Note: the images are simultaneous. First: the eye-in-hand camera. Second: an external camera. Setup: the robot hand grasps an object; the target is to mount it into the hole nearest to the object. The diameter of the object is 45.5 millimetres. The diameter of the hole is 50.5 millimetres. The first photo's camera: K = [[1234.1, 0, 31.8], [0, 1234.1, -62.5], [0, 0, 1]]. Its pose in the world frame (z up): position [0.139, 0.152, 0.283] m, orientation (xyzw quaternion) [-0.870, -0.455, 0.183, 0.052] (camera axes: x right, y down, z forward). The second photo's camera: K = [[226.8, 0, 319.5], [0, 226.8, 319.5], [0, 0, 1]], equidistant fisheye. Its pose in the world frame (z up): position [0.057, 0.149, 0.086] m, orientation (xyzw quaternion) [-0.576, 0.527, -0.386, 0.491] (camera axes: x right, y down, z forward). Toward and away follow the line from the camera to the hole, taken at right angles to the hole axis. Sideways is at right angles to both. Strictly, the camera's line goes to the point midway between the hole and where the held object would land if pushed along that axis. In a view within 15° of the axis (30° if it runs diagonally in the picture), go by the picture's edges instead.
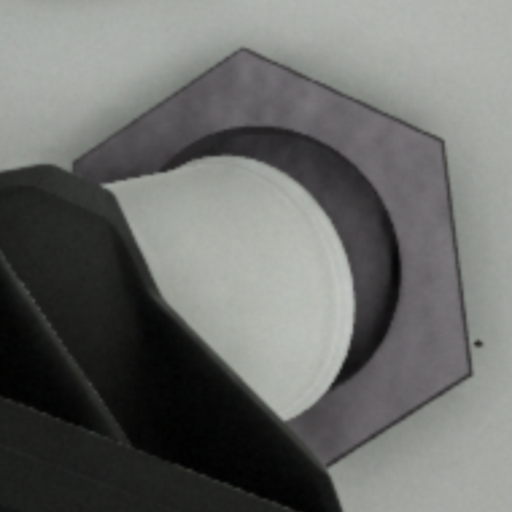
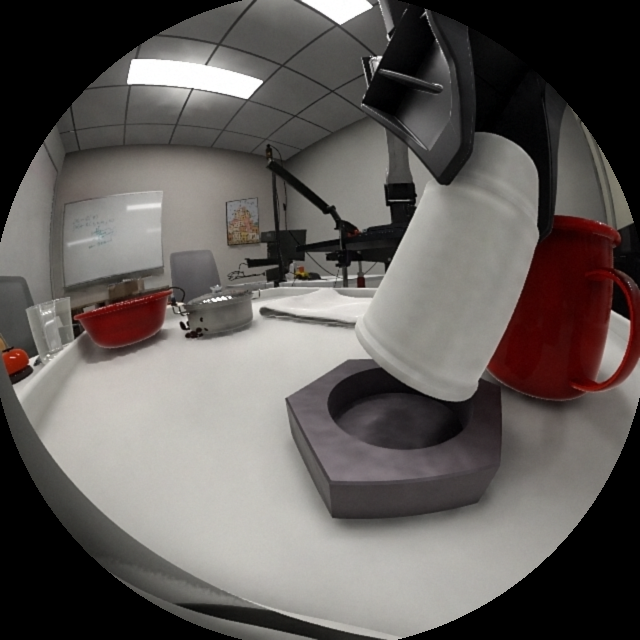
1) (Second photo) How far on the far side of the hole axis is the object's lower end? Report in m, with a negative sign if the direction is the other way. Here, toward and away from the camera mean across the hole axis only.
0.0034
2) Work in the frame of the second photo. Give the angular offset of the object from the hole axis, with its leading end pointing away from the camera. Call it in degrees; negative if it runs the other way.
1.9
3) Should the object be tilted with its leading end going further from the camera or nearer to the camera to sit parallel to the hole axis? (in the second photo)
nearer
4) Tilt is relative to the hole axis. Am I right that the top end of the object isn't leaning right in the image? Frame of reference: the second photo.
No
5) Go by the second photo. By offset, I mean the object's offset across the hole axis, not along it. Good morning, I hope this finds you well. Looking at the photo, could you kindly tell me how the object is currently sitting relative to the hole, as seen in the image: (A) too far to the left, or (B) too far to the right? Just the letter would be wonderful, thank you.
B
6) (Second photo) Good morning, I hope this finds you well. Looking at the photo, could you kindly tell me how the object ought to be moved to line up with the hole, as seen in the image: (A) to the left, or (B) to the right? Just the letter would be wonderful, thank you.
A
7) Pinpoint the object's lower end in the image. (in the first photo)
[234, 287]
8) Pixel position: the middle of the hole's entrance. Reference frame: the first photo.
[259, 261]
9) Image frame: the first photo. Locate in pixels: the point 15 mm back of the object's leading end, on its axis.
[187, 297]
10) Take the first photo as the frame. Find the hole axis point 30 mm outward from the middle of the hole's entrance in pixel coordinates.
[241, 259]
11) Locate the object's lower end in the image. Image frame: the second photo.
[417, 353]
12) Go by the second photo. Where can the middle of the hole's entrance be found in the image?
[401, 397]
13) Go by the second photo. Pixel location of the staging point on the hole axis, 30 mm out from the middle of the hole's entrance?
[405, 309]
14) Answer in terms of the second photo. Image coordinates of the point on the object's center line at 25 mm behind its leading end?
[453, 284]
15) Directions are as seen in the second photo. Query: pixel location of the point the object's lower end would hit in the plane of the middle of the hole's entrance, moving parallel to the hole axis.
[414, 392]
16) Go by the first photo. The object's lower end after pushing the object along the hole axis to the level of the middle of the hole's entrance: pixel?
[244, 287]
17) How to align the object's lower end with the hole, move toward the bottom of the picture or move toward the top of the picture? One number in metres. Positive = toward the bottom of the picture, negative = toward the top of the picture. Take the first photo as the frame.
-0.0046
